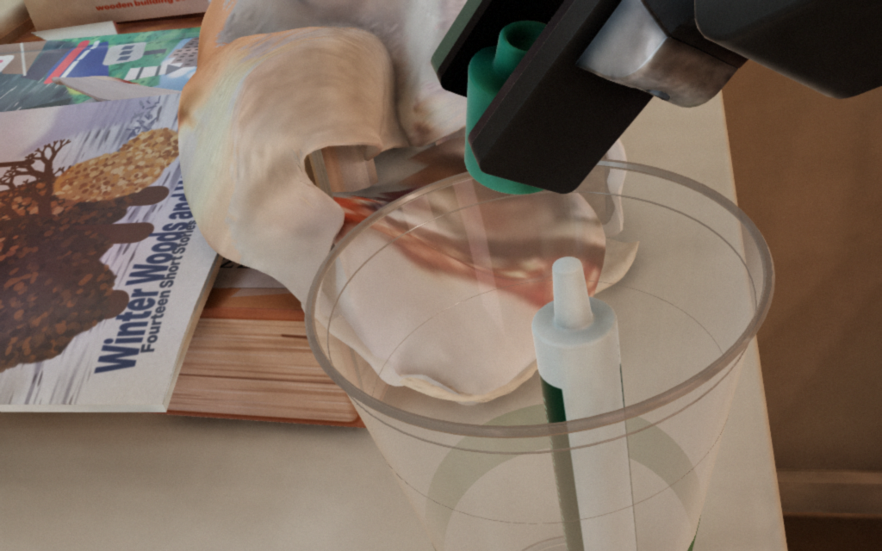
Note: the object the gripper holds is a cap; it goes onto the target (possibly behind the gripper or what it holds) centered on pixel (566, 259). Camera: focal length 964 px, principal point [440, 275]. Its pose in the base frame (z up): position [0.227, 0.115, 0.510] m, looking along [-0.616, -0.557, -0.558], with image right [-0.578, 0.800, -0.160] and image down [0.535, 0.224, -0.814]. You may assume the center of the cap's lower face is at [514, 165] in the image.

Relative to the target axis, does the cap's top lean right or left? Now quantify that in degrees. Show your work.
Leading end at [514, 165]
20 mm back along its center line: [525, 74]
If it were straight, that would be at [500, 63]
The difference has a component of 24.0 px right
At about 5.85 px/mm, that's 24.0 / 5.85 = 4.1 mm
Its top leans asin(4.1 / 20) = 12° that way, so its leading end points left
Answer: Right, 12 deg
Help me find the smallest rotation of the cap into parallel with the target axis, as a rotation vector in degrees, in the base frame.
[17, -3, 0]
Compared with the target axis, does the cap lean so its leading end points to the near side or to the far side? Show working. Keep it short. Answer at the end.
If it were straight, the cap would be seen about 62° from end-on
It's seen about 50° from end-on
Its top leans 62 - 50 = 12° to the near side, so its leading end points to the far side
Answer: Far side
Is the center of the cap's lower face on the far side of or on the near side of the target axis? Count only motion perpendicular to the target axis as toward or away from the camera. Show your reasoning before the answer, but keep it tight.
Leading end at [514, 165], target at [566, 259]
Gap along the axis ≈ 25.0 mm
Pushed straight on, it lands at [528, 274]
Its miss has a component of 11.0 px to the near side
Scale that way ≈ 2.81 px/mm
Offset = 11.0 / 2.81 = 3.9 mm
Answer: Near side
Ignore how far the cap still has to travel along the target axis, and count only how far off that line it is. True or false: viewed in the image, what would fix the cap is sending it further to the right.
True
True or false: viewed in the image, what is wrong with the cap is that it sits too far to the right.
False
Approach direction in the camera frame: [0.16, 0.81, 0.56]
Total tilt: 17 deg
